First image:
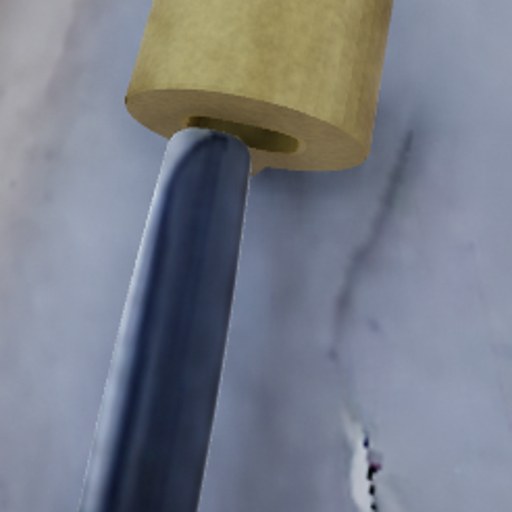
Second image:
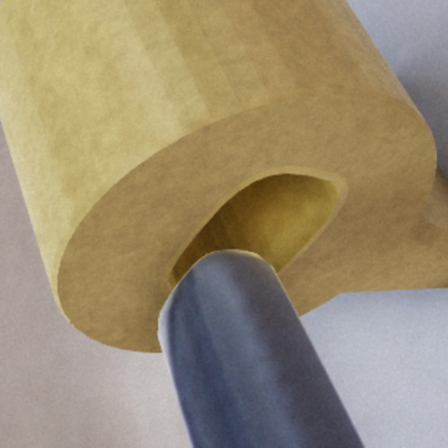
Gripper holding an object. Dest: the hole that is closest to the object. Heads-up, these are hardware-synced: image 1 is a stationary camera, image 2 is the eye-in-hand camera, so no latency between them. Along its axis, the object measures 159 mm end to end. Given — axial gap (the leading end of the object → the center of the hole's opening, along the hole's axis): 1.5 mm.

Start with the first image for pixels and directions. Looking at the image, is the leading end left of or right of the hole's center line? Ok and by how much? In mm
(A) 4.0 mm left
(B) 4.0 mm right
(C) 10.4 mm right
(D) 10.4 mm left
A

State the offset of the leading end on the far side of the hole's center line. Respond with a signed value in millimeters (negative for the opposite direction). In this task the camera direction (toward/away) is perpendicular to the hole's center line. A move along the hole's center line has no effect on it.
-3.6

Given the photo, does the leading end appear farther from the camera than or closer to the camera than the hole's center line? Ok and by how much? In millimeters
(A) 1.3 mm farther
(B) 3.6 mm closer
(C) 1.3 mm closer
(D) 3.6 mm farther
B
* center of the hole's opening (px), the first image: [240, 135]
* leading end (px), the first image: [213, 132]
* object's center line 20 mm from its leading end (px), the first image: [186, 269]
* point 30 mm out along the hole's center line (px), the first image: [195, 338]
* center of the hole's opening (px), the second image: [253, 240]
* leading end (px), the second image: [203, 275]
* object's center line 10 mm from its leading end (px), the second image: [241, 367]
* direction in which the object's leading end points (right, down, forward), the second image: [-0.31, -0.71, 0.64]
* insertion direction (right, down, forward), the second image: [-0.33, -0.74, 0.59]
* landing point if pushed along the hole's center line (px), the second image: [198, 262]
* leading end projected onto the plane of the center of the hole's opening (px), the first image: [216, 123]

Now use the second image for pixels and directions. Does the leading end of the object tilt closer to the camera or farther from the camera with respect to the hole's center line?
farther

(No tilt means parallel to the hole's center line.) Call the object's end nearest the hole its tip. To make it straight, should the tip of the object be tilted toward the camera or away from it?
The tip should be tilted 4° toward the camera.

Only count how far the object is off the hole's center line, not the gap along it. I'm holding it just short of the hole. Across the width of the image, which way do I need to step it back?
To the right.

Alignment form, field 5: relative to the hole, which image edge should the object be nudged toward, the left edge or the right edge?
Right edge
